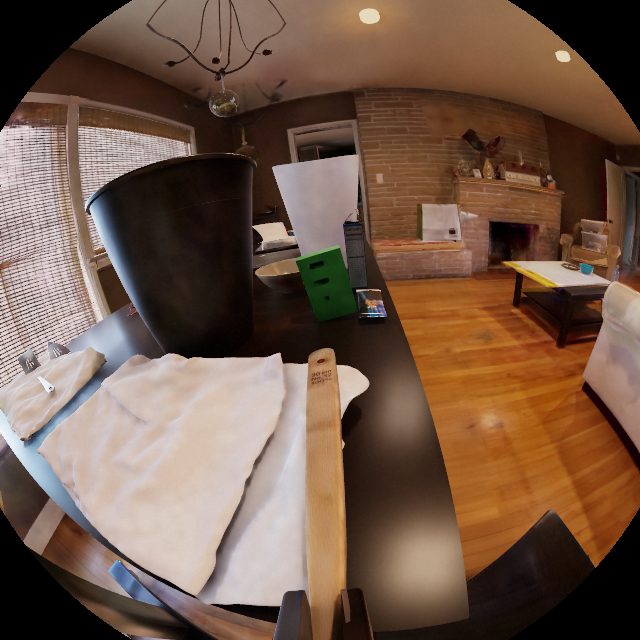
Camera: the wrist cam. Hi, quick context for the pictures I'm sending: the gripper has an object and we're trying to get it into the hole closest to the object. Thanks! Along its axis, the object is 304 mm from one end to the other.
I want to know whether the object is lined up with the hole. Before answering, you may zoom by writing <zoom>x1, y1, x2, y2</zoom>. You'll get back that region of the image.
<zoom>220, 240, 440, 460</zoom>
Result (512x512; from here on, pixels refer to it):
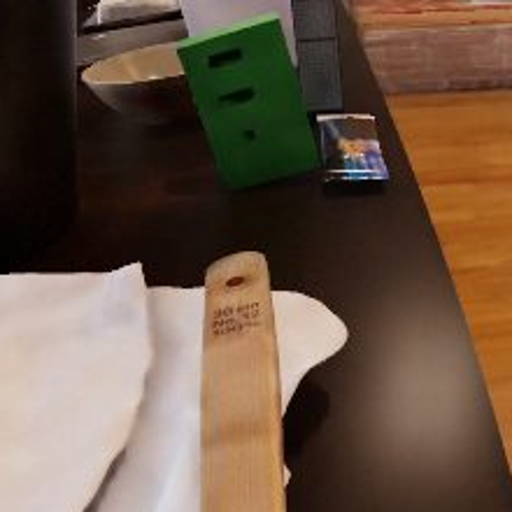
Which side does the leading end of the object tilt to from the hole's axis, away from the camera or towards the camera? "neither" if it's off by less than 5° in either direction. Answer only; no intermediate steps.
neither
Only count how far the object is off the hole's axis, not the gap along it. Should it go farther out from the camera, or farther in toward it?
Farther in toward the camera, 3 mm.
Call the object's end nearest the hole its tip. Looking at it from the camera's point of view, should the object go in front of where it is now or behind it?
front
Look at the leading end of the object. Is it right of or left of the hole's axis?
left
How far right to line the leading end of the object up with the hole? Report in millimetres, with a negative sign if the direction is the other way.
3
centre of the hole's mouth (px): (236, 98)
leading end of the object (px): (236, 261)
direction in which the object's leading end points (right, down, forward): [-0.01, -0.36, 0.93]
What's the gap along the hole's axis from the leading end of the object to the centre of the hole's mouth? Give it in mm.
Unclear from this far: about 191 to 232 mm. A closer look would settle it.
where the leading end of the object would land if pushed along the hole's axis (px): (232, 102)
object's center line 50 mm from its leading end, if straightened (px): (238, 350)
